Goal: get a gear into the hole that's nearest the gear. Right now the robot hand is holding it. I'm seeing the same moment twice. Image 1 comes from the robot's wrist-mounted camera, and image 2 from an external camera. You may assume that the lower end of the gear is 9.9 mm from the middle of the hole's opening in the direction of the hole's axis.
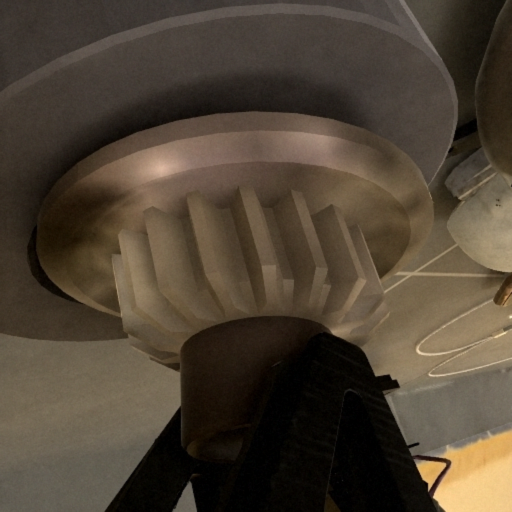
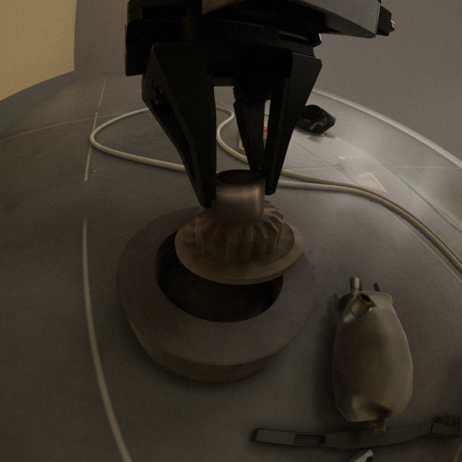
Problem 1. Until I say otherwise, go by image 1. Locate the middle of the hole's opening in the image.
[208, 232]
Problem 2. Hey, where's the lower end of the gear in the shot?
[237, 232]
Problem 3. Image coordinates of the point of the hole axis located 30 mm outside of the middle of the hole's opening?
[246, 343]
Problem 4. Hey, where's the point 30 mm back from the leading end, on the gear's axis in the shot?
[252, 364]
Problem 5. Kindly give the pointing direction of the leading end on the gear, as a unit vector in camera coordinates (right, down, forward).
[-0.11, -0.87, 0.48]
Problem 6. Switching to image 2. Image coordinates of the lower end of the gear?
[237, 242]
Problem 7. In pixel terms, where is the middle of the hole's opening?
[219, 264]
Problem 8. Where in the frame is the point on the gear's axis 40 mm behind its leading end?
[236, 184]
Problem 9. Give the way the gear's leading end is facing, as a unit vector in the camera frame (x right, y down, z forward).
[0.03, 0.84, 0.54]
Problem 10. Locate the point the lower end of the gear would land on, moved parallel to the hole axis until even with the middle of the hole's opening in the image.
[235, 253]
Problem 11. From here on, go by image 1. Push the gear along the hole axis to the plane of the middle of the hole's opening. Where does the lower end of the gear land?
[224, 196]
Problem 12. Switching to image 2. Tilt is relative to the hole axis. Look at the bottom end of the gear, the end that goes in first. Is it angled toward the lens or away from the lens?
toward
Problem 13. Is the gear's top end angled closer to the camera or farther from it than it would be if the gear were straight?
It's angled farther from the camera.
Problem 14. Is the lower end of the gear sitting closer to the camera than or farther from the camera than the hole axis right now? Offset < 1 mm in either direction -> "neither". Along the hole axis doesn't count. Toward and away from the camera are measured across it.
farther
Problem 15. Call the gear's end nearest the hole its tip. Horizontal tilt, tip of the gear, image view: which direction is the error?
Right
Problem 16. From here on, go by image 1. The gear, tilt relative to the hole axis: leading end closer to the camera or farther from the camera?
farther
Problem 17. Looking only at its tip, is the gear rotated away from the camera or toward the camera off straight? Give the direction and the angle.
Away from the camera, 5°
